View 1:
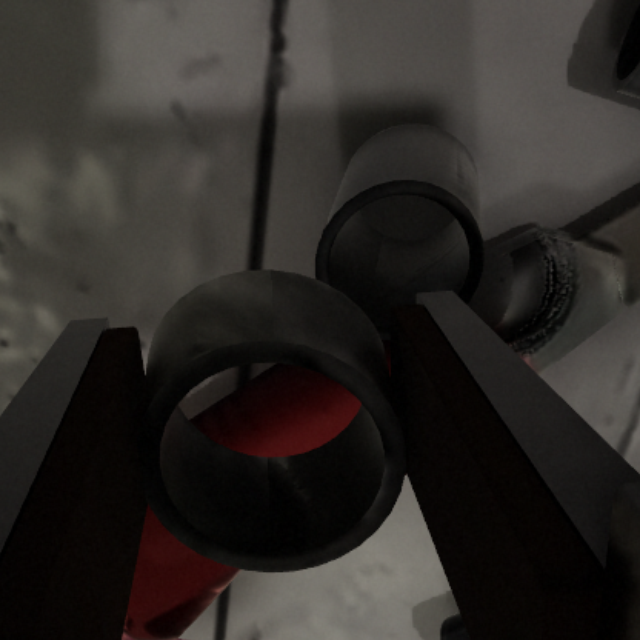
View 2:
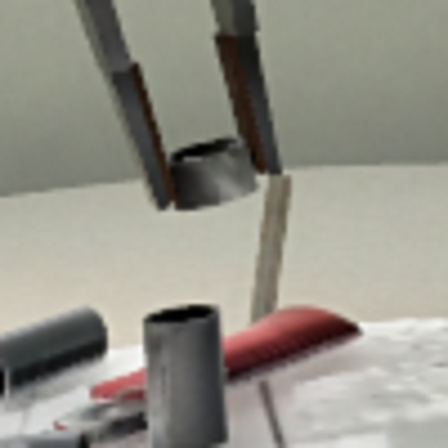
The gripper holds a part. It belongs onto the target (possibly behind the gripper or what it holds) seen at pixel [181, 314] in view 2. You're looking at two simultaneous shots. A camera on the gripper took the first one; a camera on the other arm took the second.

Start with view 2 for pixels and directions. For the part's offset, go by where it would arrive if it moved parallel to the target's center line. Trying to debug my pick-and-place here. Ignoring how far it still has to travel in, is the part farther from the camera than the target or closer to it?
Farther

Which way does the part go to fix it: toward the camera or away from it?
Toward the camera, 2 mm.

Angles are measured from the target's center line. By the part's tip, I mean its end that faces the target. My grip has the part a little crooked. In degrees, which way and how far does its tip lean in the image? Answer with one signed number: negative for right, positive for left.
-10°

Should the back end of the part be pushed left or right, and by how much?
Right, 10°

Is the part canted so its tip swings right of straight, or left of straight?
Right

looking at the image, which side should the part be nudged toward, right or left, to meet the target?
left

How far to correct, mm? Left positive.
14 mm

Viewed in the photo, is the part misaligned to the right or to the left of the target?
Right
